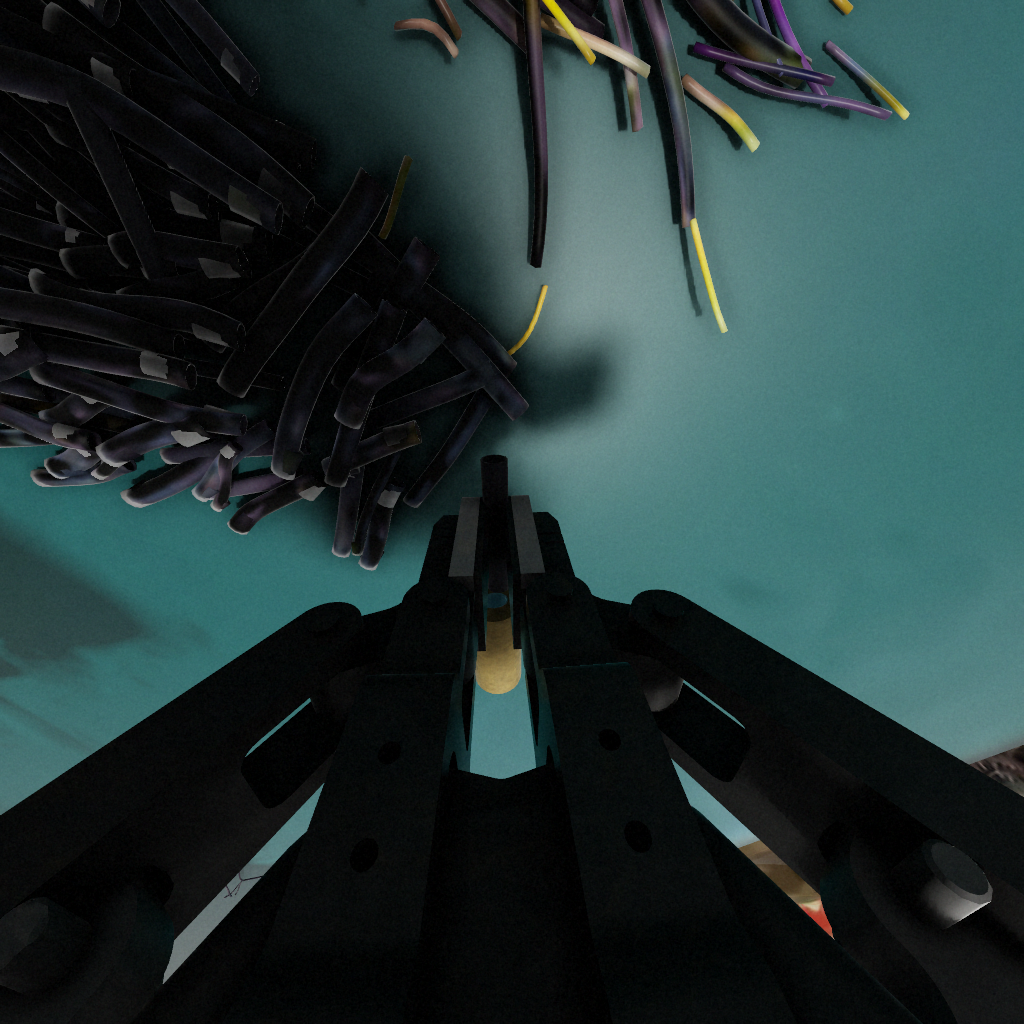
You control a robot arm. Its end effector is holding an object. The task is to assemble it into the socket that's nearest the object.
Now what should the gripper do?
Tilt the object's back end 3° further from the camera, pivoting on its leading end. Move the object 0.0016 m to the left and 0.0022 m further from the camera. Then push it straight in.

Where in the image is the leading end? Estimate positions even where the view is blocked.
[498, 587]

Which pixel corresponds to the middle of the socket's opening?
[494, 600]

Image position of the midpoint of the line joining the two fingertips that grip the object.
[496, 537]

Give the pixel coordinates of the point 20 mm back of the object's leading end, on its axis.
[496, 542]

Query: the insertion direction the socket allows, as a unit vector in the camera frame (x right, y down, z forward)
[0.01, 0.81, 0.58]

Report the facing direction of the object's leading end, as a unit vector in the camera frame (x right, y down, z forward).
[0.00, 0.78, 0.62]

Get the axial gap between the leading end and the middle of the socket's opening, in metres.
0.0084 m

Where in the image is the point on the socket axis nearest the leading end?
[493, 582]

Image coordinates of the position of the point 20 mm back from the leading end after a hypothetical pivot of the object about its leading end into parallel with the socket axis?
[496, 539]

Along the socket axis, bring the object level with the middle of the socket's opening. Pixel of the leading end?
[499, 604]

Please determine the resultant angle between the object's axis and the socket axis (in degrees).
3°
